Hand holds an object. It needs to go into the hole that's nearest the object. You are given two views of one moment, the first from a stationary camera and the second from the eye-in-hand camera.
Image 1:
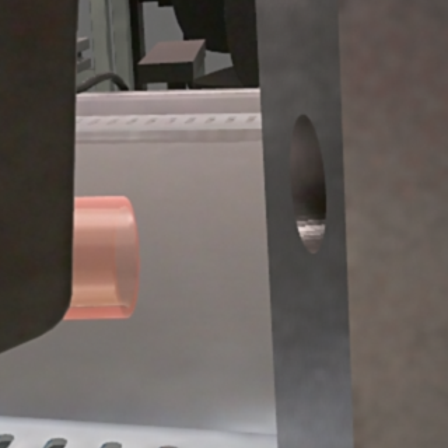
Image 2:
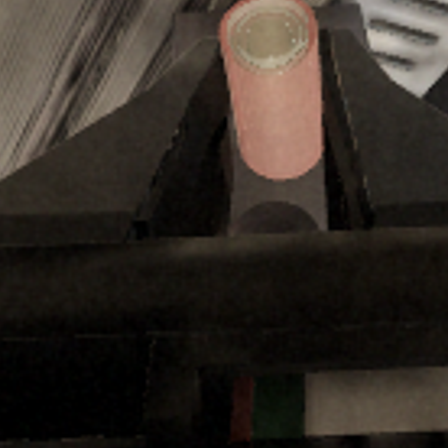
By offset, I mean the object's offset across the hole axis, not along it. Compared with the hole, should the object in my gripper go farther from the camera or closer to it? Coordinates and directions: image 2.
It should go closer to the camera.
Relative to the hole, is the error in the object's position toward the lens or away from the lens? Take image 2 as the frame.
Away from the lens
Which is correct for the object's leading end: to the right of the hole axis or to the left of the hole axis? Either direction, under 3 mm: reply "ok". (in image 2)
ok
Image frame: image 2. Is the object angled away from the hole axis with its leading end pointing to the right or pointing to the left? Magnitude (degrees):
right, 7°
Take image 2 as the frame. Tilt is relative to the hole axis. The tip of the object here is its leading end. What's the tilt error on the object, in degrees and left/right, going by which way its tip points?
7° right
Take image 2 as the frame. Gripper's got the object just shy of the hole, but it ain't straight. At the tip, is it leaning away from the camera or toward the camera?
Away
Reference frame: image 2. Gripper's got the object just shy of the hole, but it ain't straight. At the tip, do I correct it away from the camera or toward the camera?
Toward
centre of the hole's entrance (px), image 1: (306, 184)
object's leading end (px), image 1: (125, 257)
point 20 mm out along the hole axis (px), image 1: (145, 197)
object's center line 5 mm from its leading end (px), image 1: (85, 258)
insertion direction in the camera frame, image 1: [0.99, -0.08, 0.07]
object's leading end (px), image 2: (282, 140)
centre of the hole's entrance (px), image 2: (277, 242)
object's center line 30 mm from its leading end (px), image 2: (270, 49)
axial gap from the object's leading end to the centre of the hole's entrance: 22.9 mm
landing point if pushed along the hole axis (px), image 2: (273, 207)
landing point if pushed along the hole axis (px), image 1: (309, 241)
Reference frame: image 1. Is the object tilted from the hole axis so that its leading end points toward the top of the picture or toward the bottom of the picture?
down
